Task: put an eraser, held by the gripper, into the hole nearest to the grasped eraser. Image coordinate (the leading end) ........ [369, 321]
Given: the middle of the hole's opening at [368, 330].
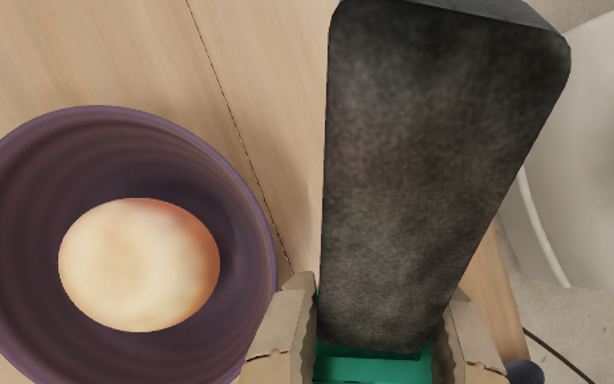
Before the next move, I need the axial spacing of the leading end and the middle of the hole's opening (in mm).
4.5

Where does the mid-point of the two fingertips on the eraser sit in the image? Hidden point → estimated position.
[376, 281]

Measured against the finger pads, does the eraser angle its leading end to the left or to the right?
Left

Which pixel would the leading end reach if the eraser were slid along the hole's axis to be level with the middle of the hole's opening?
[369, 327]

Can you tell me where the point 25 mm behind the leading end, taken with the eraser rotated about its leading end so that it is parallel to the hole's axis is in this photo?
[373, 283]

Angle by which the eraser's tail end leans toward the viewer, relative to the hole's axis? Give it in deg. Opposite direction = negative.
10

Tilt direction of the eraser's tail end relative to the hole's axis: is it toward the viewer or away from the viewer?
Toward

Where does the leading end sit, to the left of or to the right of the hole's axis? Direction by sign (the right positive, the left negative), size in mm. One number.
0.5

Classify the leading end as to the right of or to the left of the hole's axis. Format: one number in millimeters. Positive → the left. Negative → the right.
-0.5

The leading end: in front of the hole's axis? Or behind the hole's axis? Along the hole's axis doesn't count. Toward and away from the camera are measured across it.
Behind

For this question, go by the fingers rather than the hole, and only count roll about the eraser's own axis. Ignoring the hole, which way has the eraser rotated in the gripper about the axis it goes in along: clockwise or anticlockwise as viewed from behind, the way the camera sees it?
clockwise

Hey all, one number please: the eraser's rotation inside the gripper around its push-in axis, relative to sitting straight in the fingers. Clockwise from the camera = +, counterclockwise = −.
2°

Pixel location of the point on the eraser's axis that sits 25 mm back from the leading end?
[377, 291]

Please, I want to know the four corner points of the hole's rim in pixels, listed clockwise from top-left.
[321, 303], [415, 308], [422, 361], [311, 356]

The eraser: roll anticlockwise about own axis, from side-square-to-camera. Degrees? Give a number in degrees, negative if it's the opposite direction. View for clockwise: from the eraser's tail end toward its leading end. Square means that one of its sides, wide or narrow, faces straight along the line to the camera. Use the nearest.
9
